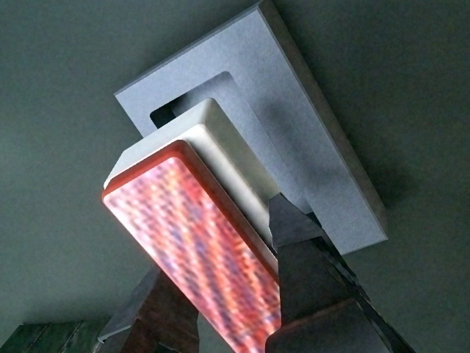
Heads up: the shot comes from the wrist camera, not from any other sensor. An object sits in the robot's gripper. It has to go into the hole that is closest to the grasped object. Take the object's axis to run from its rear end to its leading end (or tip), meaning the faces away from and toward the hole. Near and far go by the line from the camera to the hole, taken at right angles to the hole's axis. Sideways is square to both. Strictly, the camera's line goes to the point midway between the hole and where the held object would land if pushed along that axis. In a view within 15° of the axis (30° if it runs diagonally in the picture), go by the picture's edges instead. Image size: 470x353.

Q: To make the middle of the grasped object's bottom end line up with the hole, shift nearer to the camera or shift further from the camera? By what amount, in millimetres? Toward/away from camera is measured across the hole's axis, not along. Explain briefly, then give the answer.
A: Leading end at (232, 209), hole at (237, 172)
Gap along the axis ≈ 39.0 mm
Pushed straight in, it lands at (256, 157)
Its miss has a component of 22.0 px nearer to the camera
Scale that way ≈ 2.3 px/mm
Offset = 22.0 / 2.3 = 9.6 mm
Final answer: Further, 9.6 mm

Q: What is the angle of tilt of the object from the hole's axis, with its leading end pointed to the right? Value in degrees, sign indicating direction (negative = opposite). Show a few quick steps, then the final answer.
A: Leading end at (232, 209)
30 mm back along its center line: (222, 272)
If it were straight, that would be at (207, 268)
The difference has a component of 16.0 px to the right
At about 3.81 px/mm, that's 16.0 / 3.81 = 4.2 mm
Its rear end leans asin(4.2 / 30) = 8° that way, so its leading end points to the left
Final answer: -8

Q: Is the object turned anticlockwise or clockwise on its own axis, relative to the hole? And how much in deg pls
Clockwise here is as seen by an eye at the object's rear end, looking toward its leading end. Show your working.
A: Across its leading end, its midline runs from (189, 232) to (279, 185)
Matched to the hole, that would run from (188, 231) to (280, 186)
So it's rolled about 2° anticlockwise
Final answer: Anticlockwise, 2°
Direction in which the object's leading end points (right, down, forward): [0.08, -0.49, 0.87]
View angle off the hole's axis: 30°
